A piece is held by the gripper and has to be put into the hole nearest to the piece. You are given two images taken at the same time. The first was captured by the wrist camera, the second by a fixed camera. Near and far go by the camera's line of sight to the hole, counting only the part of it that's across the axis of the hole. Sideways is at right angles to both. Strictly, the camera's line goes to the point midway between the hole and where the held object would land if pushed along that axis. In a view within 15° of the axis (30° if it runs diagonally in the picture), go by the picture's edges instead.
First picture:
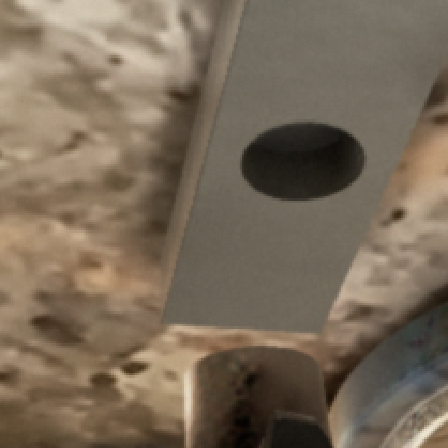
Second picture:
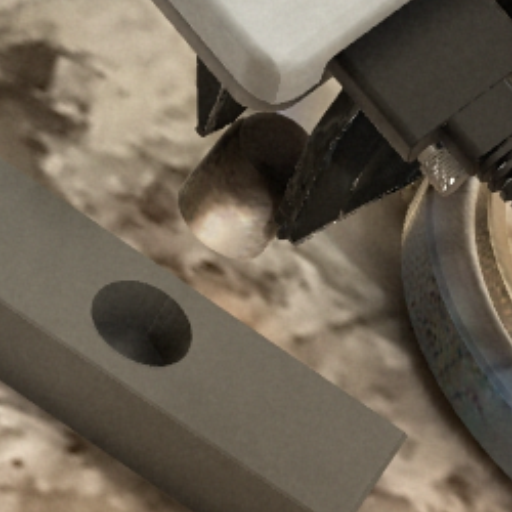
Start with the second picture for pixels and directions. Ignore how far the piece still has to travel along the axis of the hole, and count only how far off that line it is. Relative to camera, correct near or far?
Far
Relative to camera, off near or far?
Near
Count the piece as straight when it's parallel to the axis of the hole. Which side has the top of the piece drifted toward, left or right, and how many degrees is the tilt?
Right, 6°
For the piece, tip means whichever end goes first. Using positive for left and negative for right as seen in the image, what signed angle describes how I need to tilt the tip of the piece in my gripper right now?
-6°
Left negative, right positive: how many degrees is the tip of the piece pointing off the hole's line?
-6°
